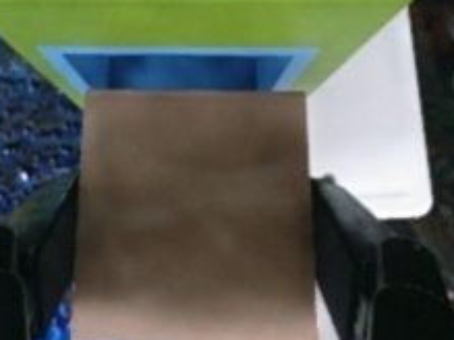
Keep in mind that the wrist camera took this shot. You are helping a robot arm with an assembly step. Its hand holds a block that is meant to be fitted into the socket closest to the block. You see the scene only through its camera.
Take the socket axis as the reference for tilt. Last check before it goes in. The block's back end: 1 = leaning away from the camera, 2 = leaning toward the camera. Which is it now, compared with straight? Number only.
1
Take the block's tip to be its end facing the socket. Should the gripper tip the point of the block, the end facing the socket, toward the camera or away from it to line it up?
Away from it
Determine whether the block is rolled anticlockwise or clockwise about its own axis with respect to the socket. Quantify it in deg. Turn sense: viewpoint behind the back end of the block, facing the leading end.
0 deg
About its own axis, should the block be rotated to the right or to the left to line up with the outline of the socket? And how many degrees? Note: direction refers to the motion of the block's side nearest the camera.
0 deg
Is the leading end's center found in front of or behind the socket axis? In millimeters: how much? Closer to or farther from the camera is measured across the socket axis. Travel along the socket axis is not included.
Hard to tell from this view: probably between 3.0 mm in front and 8.0 mm behind. A closer look or another angle would help.
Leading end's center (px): (193, 106)
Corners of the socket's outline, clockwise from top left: (60, 53), (295, 55), (258, 109), (106, 107)
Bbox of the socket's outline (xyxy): [60, 53, 295, 109]
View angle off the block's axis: 82 deg
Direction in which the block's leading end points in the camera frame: [0.01, -0.98, 0.21]
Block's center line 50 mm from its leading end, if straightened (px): (192, 276)
